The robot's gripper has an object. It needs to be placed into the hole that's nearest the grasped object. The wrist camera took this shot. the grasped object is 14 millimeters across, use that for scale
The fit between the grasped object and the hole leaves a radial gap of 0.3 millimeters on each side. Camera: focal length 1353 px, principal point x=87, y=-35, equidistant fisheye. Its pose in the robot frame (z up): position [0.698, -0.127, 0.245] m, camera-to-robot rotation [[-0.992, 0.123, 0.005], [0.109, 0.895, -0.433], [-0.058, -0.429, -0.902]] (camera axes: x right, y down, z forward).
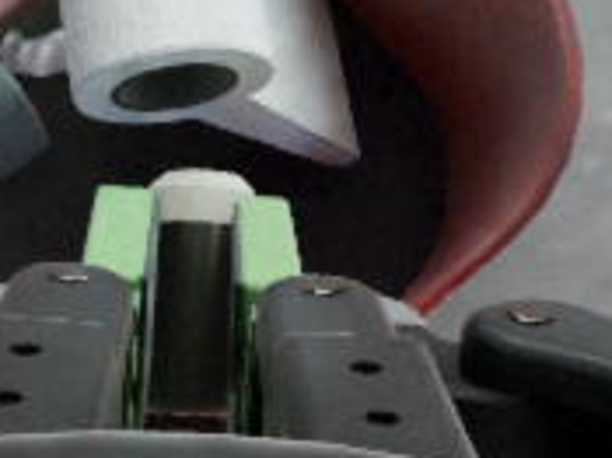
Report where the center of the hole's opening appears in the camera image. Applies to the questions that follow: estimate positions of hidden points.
x=174, y=88

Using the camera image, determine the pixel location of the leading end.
x=202, y=177

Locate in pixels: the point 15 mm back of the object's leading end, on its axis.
x=195, y=296

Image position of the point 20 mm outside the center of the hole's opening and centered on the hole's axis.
x=198, y=236

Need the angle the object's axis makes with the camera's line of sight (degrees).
79°

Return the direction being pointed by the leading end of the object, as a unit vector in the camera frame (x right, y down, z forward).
[0.07, -0.94, 0.33]

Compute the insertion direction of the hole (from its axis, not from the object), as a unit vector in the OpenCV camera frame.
[-0.13, -0.89, 0.43]

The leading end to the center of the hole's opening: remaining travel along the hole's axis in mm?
13 mm

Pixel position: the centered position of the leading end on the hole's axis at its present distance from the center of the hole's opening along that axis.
x=189, y=183

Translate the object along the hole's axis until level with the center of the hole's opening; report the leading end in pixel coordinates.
x=186, y=81

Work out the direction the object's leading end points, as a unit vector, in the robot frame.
[-0.19, -0.98, 0.10]

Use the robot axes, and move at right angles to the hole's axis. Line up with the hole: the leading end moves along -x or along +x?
+x

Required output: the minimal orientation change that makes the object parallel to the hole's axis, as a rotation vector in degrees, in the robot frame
[6, 0, 12]
